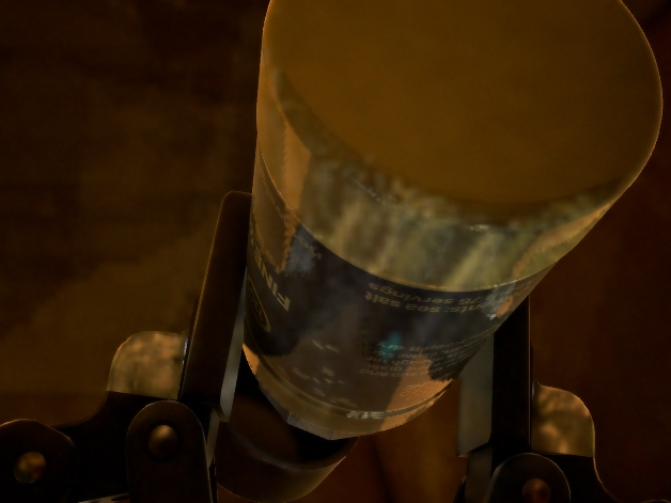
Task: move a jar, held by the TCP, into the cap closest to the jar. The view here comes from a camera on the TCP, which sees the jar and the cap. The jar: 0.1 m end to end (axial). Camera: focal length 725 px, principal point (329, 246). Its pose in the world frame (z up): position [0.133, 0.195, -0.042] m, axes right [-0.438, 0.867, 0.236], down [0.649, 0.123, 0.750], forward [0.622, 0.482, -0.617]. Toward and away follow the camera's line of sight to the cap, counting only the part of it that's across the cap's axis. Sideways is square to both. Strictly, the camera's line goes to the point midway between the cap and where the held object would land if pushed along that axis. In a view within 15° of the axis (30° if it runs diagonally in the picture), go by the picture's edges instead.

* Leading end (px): (336, 356)
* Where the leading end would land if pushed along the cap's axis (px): (293, 410)
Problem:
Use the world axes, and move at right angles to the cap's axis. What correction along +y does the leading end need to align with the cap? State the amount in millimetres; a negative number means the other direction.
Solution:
0.1
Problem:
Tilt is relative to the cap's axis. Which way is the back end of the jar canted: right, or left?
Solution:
It's canted left.
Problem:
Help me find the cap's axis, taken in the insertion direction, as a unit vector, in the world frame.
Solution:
[1.00, 0.00, 0.00]
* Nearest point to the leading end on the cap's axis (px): (330, 334)
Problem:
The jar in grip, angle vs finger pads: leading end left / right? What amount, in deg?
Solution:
2 degrees left
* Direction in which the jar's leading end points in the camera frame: [-0.13, 0.47, 0.87]
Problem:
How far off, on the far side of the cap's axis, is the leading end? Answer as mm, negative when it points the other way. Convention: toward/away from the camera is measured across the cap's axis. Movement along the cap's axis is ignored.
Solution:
-4.4
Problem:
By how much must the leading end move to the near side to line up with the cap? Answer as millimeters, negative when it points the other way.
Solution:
-4.4
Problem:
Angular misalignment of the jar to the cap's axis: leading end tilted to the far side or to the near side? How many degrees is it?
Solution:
24 degrees to the far side
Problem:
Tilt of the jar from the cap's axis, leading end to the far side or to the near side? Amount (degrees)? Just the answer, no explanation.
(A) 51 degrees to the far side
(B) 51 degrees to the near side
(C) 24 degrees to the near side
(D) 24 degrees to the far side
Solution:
D
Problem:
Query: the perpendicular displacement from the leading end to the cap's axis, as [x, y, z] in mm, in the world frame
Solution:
[0.0, 0.1, -6.1]
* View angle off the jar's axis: 21 degrees
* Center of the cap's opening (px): (288, 389)
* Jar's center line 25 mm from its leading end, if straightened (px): (390, 289)
